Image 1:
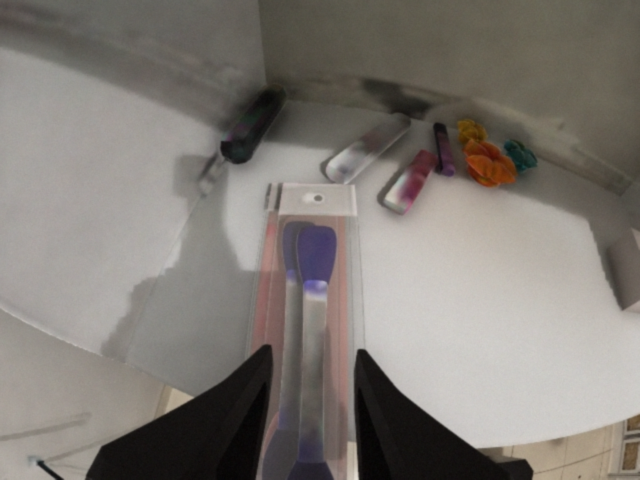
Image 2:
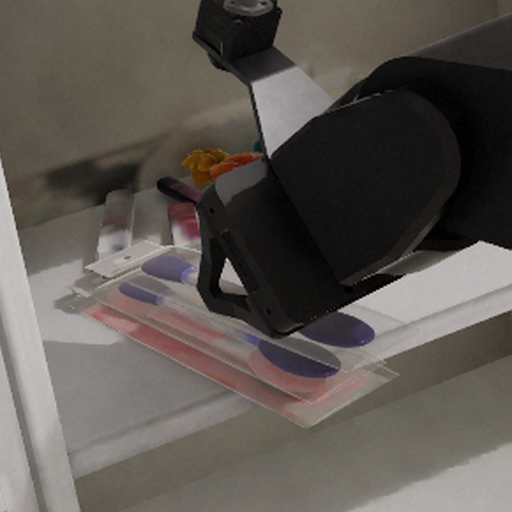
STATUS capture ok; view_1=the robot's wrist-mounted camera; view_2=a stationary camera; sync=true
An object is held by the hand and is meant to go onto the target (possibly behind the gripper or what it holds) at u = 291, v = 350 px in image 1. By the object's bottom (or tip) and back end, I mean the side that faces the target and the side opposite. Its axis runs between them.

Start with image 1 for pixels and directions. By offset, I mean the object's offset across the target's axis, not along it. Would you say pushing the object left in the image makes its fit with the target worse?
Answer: No
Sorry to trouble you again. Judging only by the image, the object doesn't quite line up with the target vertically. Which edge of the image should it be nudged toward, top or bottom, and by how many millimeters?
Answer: Bottom, 2 mm
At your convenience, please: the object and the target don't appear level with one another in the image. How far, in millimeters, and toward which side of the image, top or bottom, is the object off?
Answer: Toward the top, 2 mm
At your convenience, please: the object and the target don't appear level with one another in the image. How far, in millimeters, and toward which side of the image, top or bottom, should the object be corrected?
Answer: Toward the bottom, 2 mm
